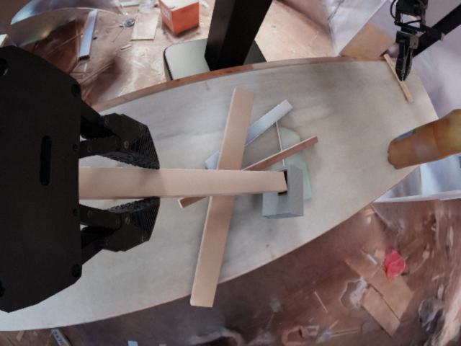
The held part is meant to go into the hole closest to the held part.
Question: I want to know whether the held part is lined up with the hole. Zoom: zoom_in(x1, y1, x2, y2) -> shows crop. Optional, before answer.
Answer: zoom_in(200, 130, 300, 230)
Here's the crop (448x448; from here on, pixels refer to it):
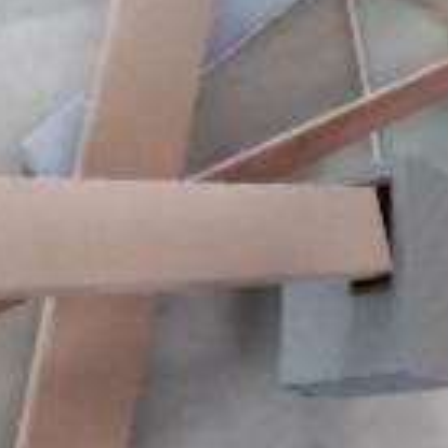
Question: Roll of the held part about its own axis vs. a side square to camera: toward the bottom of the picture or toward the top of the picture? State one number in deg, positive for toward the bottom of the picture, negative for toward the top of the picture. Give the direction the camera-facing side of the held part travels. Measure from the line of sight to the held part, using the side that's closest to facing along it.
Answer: -15.1
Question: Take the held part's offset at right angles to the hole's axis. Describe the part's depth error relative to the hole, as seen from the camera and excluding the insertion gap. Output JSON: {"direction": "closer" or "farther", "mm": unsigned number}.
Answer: {"direction": "closer", "mm": 3}
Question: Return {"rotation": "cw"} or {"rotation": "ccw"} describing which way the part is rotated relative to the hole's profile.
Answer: {"rotation": "ccw"}
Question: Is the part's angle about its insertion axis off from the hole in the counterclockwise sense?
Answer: Yes.
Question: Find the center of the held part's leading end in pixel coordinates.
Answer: (372, 232)
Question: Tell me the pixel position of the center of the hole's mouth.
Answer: (371, 236)
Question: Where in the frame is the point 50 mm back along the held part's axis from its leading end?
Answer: (252, 235)
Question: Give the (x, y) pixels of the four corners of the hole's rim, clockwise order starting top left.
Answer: (352, 192), (389, 182), (390, 282), (351, 289)
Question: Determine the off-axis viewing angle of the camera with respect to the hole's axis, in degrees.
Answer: 41.1 degrees
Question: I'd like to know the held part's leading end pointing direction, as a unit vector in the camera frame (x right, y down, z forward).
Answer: [0.82, 0.01, 0.58]
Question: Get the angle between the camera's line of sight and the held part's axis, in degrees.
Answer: 40.9 degrees
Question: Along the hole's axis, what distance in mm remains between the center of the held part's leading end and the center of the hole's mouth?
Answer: 3 mm
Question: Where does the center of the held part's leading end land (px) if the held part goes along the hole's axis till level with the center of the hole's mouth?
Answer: (379, 235)
